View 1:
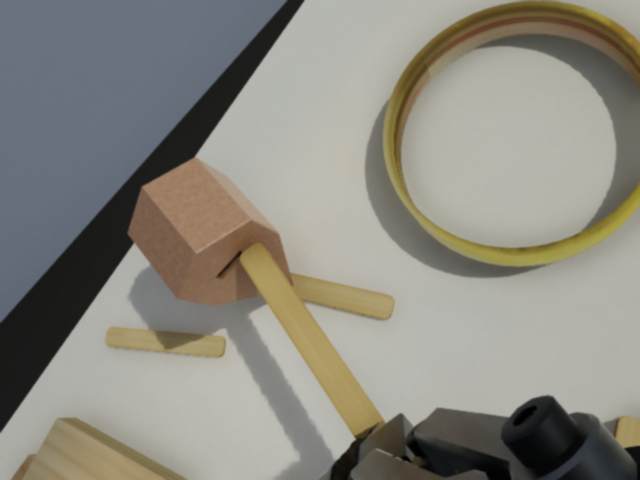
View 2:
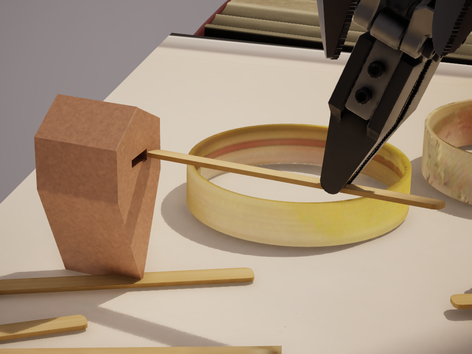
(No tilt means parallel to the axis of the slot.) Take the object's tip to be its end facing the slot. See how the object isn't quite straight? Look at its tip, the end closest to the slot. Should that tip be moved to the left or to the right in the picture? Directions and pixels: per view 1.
Left

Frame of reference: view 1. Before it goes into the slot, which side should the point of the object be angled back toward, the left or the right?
It should be angled back toward the left.

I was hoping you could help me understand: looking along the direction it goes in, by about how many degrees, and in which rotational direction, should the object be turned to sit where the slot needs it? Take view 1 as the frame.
13° counterclockwise

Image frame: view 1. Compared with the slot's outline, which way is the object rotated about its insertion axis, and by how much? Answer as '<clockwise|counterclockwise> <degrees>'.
clockwise 13

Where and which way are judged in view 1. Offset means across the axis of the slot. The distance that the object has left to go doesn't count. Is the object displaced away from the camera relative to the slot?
No

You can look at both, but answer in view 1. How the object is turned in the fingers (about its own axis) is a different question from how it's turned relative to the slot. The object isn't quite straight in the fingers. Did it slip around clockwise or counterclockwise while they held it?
It slipped around clockwise, 9 degrees.

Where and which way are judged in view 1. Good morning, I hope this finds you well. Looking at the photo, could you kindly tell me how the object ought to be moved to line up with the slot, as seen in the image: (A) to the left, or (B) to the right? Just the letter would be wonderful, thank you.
A

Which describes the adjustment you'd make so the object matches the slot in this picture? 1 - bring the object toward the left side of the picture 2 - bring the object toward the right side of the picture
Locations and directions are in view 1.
1

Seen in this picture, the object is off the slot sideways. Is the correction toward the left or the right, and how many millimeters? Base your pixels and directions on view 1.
Toward the left, 8 mm
